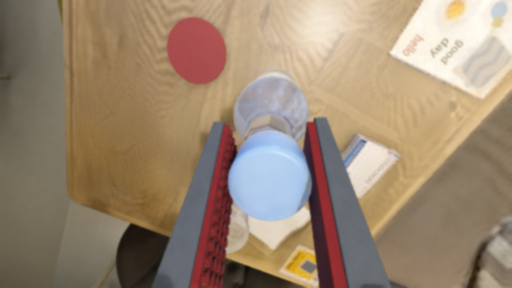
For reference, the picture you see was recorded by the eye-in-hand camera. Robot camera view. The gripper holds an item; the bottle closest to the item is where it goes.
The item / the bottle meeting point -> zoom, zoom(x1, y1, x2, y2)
zoom(200, 100, 330, 230)
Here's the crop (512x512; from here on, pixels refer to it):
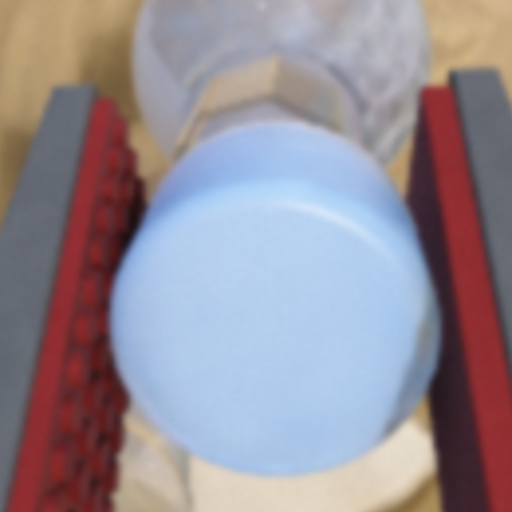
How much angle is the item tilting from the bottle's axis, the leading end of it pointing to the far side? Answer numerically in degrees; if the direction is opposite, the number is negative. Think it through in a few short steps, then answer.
Leading end at (277, 249)
20 mm back along its center line: (271, 331)
If it were straight, that would be at (269, 351)
The difference has a component of 18.8 px to the near side
At about 8.76 px/mm, that's 18.8 / 8.76 = 2.1 mm
Its tail end leans asin(2.1 / 20) = 6° that way, so its leading end points to the far side
=> 6
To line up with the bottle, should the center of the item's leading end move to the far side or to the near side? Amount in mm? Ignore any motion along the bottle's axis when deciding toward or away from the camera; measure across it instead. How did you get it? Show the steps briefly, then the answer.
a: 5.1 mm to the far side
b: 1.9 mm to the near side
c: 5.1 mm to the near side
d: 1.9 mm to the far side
Leading end at (277, 249), bottle at (262, 187)
Gap along the axis ≈ 13.3 mm
Pushed straight on, it lands at (281, 202)
Its miss has a component of 12.9 px to the far side
Scale that way ≈ 6.75 px/mm
Offset = 12.9 / 6.75 = 1.9 mm
=> b
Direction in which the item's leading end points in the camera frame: [0.10, -0.29, 0.95]
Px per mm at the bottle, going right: 7.5
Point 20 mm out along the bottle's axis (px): (252, 261)
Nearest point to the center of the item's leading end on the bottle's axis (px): (256, 233)
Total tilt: 6°
